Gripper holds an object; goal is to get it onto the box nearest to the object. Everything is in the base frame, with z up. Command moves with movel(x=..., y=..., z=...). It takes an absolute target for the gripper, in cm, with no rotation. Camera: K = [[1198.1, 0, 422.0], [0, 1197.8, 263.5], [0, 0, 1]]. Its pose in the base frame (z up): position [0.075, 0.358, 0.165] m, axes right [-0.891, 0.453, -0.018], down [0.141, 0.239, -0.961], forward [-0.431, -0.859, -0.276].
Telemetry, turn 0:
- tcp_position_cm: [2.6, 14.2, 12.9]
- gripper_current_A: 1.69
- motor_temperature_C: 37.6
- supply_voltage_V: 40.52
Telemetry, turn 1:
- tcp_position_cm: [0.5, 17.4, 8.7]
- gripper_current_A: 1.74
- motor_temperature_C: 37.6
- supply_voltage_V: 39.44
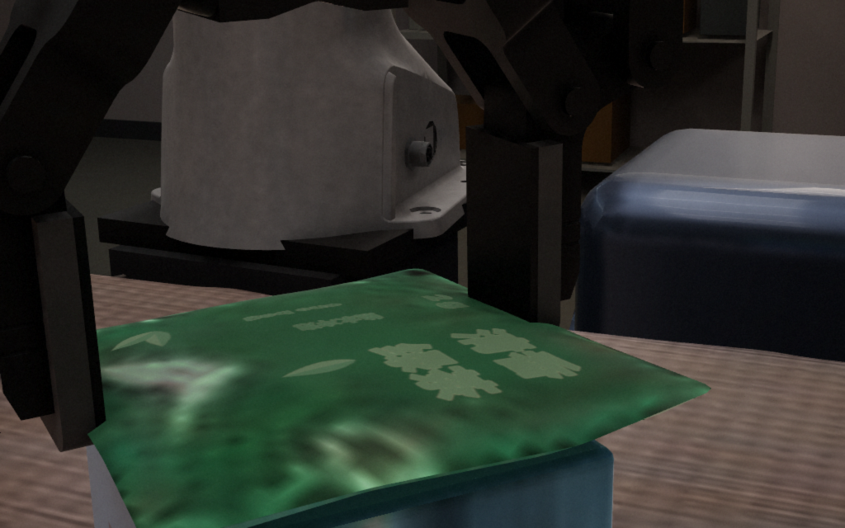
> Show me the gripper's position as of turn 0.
[2.6, 14.2, 12.9]
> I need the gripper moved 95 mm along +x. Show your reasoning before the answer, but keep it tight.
Now at [0.5, 17.4, 8.7]
Move by [9.5, 0.0, 0.0]
x: 0.5 + 9.5 = 10.0
y: 17.4 + 0.0 = 17.4
z: 8.7 + 0.0 = 8.7
Final answer: movel(x=10.0, y=17.4, z=8.7)
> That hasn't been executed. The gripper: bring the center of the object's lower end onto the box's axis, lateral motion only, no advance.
movel(x=0.6, y=16.9, z=8.7)
